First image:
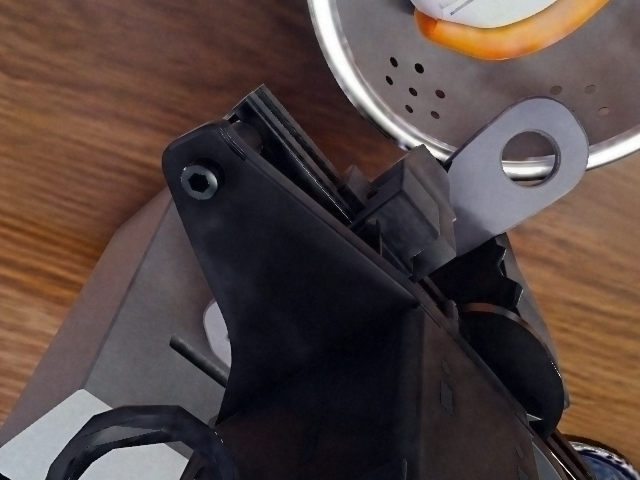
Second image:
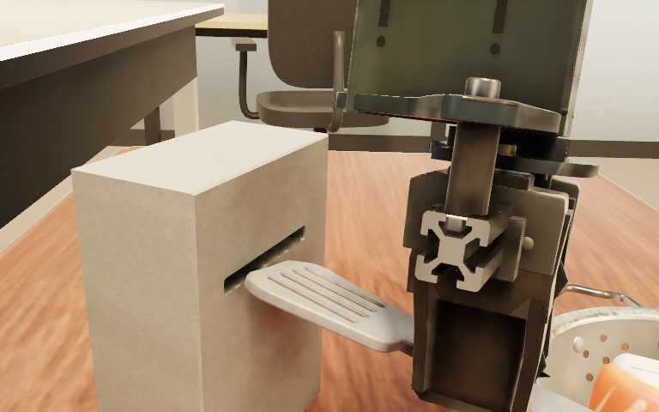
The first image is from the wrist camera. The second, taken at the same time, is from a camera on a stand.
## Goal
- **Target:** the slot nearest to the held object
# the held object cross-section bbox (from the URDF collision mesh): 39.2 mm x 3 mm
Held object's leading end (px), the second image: [268, 268]

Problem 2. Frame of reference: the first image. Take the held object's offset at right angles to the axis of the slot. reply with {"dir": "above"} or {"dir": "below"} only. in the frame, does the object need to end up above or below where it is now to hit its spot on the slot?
{"dir": "below"}

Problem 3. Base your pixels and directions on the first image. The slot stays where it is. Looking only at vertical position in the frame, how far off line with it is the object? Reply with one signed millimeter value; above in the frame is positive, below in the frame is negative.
+0.6 mm
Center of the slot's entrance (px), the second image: [269, 257]

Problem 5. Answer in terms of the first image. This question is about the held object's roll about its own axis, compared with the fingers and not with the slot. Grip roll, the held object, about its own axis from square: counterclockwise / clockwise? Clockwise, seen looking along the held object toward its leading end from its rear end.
Clockwise
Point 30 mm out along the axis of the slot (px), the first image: [325, 327]
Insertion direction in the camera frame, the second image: [-0.90, -0.17, 0.40]
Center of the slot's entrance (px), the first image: [233, 386]
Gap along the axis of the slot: 0.6 mm
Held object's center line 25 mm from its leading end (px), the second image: [351, 310]
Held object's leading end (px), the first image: [239, 379]
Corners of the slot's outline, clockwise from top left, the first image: [173, 332], [290, 422], [288, 436], [168, 345]
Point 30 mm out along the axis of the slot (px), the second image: [375, 282]
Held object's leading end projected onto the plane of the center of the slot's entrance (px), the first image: [237, 380]
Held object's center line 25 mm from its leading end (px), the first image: [316, 320]

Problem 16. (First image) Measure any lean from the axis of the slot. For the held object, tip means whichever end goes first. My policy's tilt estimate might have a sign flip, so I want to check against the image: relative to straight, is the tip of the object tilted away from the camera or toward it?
The tip is tilted toward the camera.

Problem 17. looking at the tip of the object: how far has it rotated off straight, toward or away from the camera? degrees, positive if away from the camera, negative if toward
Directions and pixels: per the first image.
-12°
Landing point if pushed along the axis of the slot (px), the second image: [267, 267]

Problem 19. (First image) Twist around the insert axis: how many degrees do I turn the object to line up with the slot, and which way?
17°, counterclockwise

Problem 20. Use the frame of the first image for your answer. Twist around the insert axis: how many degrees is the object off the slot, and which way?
17°, clockwise
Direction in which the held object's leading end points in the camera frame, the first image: [-0.77, 0.62, 0.18]

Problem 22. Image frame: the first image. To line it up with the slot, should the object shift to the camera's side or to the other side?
the camera's side
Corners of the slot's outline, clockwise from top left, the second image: [223, 279], [305, 224], [305, 239], [224, 297]

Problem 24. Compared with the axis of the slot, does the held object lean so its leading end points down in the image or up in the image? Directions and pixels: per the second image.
Up
